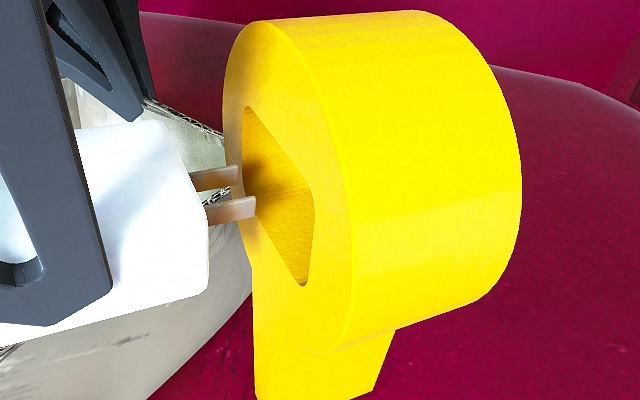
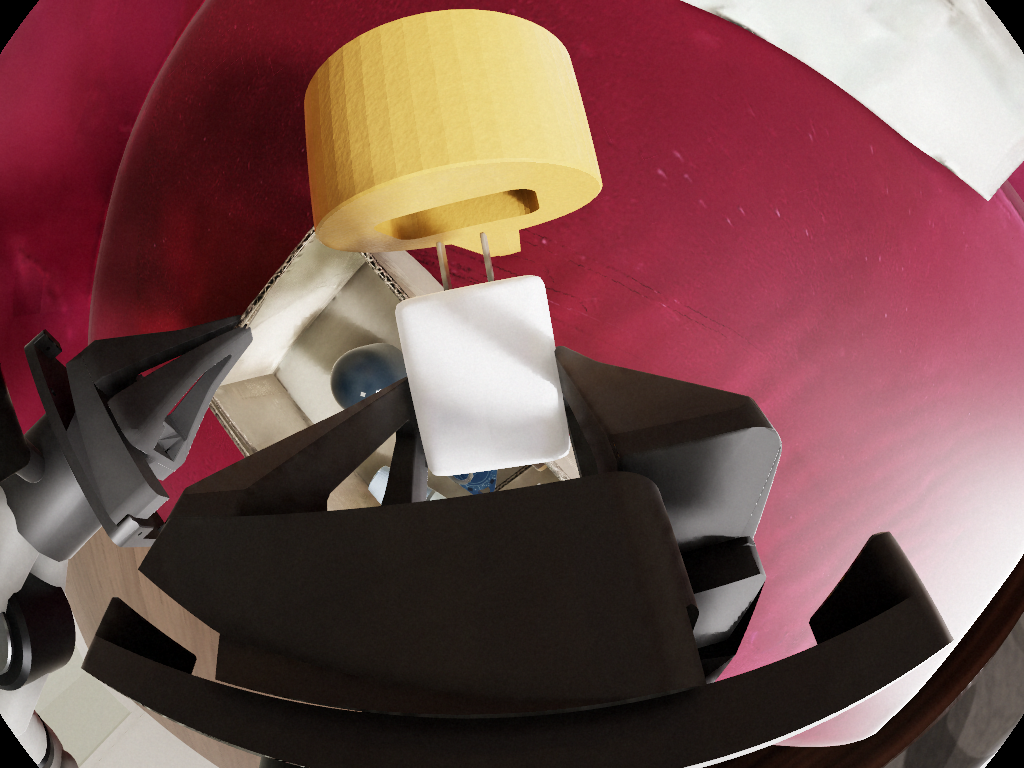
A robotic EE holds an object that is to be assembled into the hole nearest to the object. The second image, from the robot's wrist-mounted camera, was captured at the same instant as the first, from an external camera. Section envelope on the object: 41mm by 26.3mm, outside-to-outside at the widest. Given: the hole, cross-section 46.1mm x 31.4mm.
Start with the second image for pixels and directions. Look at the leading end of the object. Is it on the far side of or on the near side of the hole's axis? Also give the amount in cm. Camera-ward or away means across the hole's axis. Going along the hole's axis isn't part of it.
0.24 cm to the near side

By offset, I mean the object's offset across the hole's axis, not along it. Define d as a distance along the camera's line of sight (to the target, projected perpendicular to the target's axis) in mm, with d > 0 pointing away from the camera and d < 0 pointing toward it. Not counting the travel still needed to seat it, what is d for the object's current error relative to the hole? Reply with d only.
-2.4

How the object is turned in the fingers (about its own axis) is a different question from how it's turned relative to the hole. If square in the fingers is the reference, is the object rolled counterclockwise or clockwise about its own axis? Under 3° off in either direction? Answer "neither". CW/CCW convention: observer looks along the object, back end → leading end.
neither

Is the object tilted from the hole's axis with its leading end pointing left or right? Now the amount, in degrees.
0.1° right

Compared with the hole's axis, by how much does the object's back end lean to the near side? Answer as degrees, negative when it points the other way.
0.3

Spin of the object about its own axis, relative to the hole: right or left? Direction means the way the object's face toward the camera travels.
right
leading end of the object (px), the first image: (246, 189)
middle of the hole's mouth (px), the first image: (272, 192)
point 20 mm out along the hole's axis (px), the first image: (195, 209)
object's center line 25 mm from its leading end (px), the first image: (142, 210)
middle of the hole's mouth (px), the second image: (460, 216)
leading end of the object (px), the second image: (461, 238)
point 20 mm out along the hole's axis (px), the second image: (471, 282)
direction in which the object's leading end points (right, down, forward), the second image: [-0.17, -0.97, -0.16]
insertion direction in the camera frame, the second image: [-0.18, -0.97, -0.16]
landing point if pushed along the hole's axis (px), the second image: (457, 215)
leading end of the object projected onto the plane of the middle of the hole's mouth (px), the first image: (272, 184)
